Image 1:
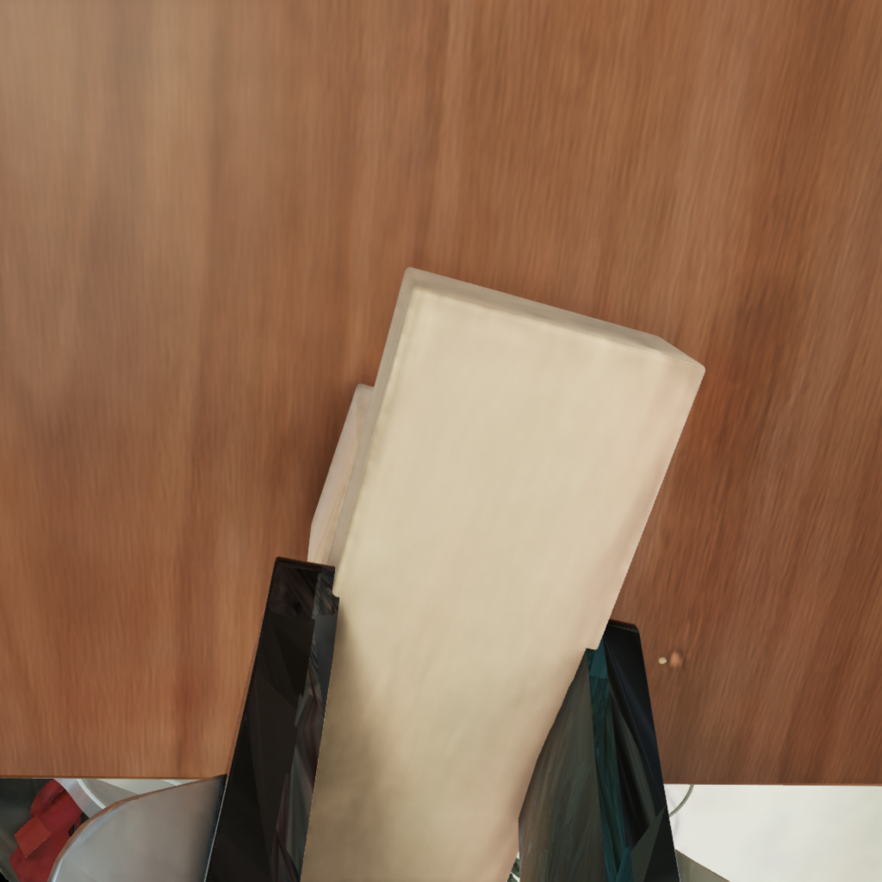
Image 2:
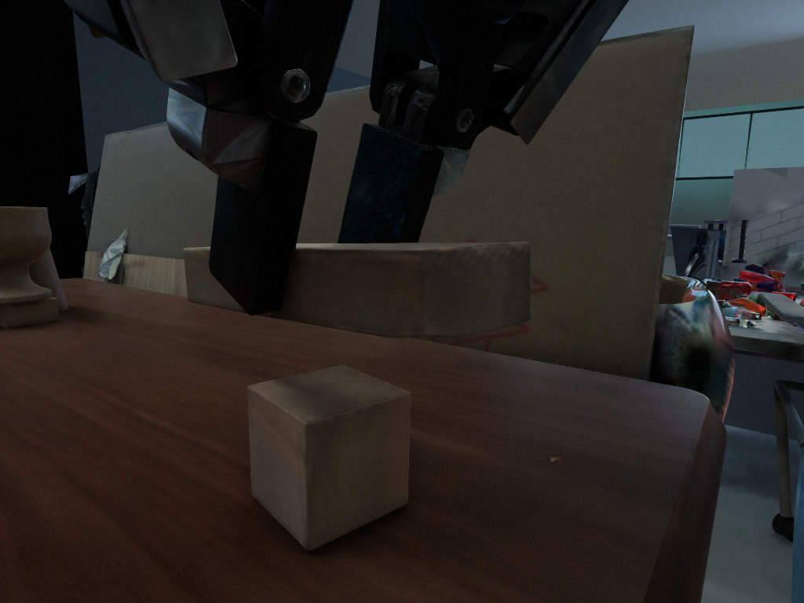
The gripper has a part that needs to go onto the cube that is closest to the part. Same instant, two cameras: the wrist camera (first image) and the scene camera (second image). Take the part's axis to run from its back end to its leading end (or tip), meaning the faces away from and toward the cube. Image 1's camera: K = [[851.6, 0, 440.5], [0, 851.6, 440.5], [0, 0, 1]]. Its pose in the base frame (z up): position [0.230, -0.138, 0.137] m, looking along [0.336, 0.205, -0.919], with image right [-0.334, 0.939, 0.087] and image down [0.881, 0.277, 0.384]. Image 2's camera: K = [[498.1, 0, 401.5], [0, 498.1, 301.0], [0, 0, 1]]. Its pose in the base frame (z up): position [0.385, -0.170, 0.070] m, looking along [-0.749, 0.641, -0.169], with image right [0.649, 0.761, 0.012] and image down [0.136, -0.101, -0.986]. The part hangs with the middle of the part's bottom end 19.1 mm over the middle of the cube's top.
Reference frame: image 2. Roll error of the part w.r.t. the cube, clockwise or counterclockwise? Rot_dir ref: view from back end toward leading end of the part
Counterclockwise

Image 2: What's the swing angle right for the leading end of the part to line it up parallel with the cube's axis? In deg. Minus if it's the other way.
-2

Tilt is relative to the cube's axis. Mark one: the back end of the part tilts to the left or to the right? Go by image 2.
left

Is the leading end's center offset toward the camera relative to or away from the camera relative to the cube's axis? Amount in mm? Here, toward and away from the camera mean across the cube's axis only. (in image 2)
Toward, 1 mm
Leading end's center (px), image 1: [426, 645]
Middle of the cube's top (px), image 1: [420, 563]
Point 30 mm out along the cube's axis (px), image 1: [438, 700]
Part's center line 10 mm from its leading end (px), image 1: [432, 695]
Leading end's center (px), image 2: [326, 309]
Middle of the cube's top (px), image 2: [328, 388]
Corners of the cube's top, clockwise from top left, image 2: [244, 384], [343, 363], [413, 391], [305, 423]
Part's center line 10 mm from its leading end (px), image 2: [324, 266]
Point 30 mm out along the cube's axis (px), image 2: [326, 262]
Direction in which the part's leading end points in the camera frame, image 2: [0.03, 0.99, 0.14]
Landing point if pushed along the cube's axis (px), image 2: [327, 389]
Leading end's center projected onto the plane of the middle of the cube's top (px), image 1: [416, 566]

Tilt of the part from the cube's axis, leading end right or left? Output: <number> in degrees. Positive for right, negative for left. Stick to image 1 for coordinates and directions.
0

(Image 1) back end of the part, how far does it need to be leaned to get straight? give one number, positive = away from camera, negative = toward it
+3°

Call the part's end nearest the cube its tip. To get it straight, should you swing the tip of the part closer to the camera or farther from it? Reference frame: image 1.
closer
